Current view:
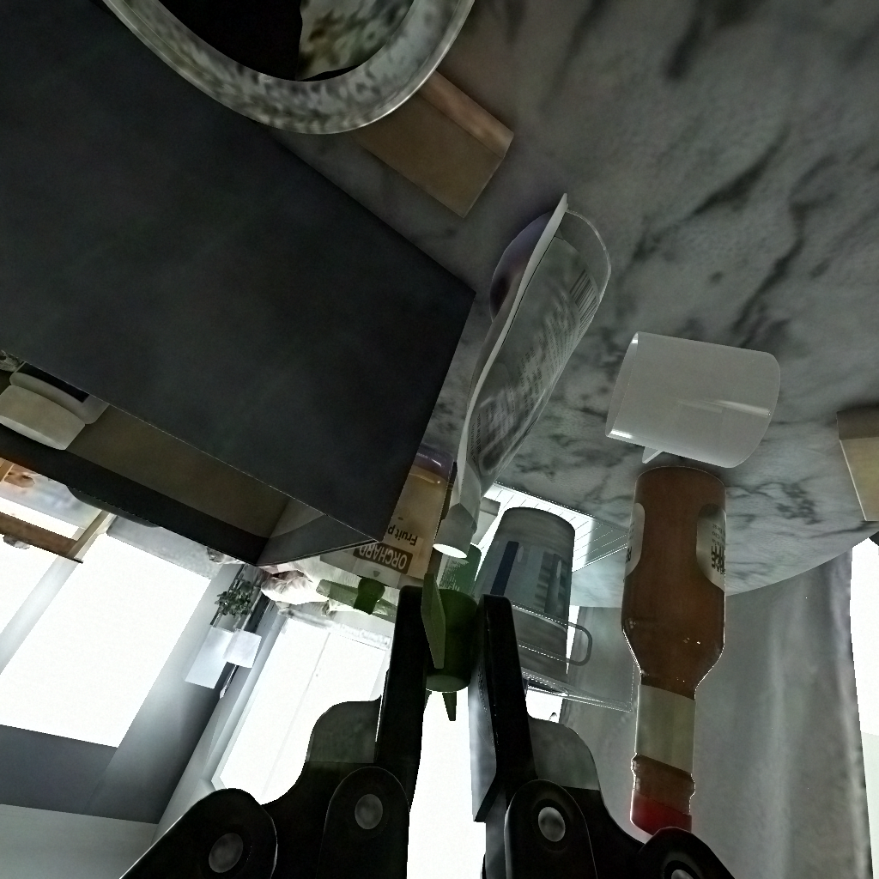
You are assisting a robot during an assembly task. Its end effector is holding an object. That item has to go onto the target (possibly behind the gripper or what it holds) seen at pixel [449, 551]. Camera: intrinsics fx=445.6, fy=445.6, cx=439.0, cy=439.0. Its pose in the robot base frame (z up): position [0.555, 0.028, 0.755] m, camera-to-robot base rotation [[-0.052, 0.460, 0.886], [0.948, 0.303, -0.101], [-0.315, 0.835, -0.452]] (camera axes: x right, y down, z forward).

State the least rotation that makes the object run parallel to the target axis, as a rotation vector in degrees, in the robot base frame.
[13, 20, 0]
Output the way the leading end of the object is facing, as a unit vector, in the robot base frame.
[0.34, -0.23, -0.91]
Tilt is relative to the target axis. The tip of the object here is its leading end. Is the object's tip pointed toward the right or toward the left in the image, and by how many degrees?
Toward the left, 13.3°
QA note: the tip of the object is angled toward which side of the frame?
Left
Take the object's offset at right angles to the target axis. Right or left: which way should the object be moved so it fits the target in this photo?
left
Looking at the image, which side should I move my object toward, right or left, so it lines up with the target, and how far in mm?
Left, 2.8 mm
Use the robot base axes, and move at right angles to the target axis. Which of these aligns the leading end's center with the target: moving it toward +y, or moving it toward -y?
-y
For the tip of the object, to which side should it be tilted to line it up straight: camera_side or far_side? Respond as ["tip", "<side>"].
["tip", "camera_side"]
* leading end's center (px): (445, 600)
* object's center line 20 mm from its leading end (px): (441, 682)
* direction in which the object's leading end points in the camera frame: [0.05, -0.68, 0.74]
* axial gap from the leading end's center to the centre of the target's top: 12.9 mm
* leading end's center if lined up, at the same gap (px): (435, 597)
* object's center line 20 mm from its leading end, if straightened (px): (419, 682)
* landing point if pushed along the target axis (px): (459, 554)
